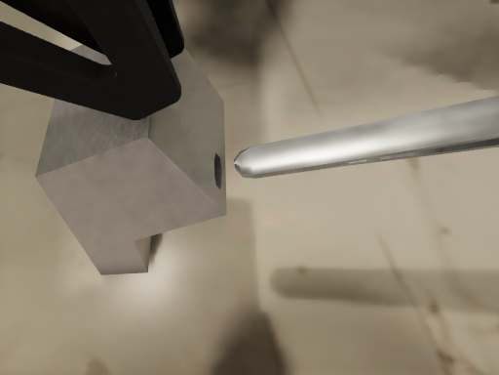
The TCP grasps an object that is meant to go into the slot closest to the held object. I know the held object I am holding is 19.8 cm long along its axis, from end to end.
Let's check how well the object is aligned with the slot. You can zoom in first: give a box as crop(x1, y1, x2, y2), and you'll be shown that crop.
crop(170, 50, 390, 270)
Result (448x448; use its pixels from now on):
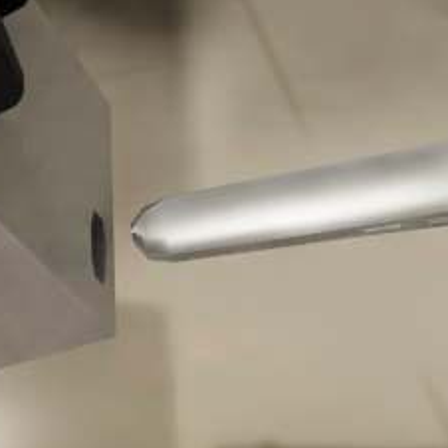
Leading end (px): (134, 235)
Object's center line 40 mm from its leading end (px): (391, 191)
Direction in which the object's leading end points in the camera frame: [-0.98, 0.16, 0.15]
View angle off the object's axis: 80°
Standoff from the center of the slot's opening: 5 mm
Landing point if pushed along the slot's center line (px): (106, 244)
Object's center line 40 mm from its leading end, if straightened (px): (384, 156)
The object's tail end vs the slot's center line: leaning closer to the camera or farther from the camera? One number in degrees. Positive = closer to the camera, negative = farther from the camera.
-10
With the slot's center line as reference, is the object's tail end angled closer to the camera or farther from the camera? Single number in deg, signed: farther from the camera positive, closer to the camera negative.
10
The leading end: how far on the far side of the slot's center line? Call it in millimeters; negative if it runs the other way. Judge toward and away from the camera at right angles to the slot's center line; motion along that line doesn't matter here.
3
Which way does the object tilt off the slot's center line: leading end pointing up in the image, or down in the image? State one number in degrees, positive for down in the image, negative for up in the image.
-8
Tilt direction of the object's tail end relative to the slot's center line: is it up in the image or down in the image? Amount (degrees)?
Down, 8°
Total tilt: 12°
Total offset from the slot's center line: 3 mm
